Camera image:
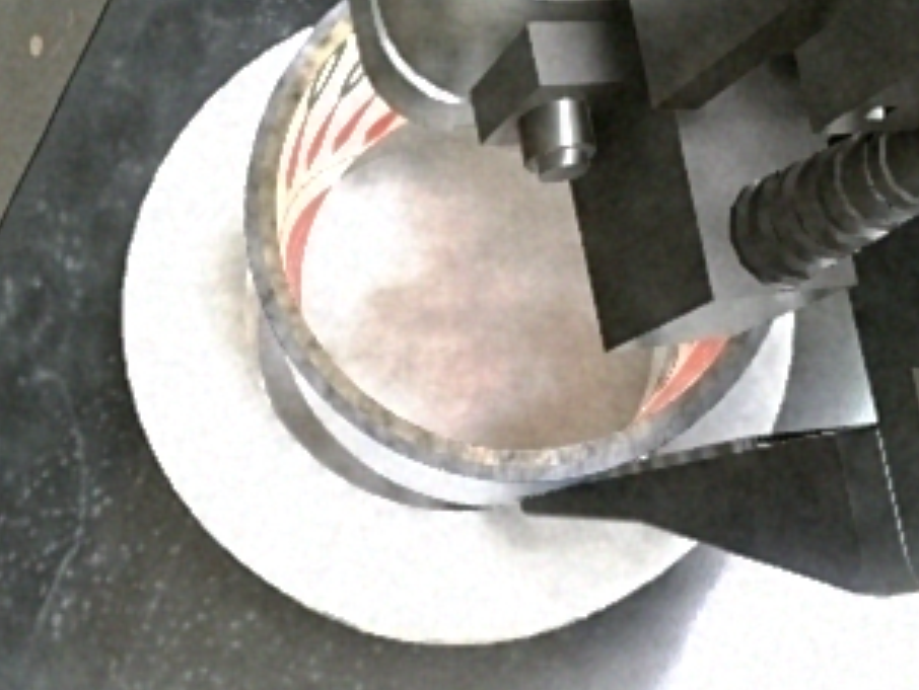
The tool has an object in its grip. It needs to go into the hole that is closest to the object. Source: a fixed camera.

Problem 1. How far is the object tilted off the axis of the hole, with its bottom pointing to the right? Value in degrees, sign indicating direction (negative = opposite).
-3

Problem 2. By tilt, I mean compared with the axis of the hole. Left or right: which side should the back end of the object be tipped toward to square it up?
Left

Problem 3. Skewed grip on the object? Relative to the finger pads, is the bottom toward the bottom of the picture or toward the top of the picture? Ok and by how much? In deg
0°

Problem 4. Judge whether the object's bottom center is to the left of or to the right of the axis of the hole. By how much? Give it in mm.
6.6 mm right

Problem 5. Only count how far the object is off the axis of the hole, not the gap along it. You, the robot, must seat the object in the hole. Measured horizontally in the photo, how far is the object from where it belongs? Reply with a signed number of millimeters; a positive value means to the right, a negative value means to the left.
+6.6 mm

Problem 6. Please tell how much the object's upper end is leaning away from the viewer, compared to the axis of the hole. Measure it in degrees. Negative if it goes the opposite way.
-5

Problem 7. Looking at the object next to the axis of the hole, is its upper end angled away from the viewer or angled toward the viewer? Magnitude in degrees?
5° toward
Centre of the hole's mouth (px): (457, 300)
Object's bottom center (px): (492, 290)
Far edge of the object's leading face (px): (517, 80)
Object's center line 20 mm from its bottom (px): (503, 260)
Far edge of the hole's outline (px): (480, 103)
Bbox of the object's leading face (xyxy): [275, 79, 707, 506]
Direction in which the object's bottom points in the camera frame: [-0.03, 0.06, 1.00]
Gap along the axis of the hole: 5.4 mm
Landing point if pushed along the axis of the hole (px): (491, 300)
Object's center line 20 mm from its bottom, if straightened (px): (499, 249)
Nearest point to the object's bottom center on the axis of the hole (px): (458, 291)
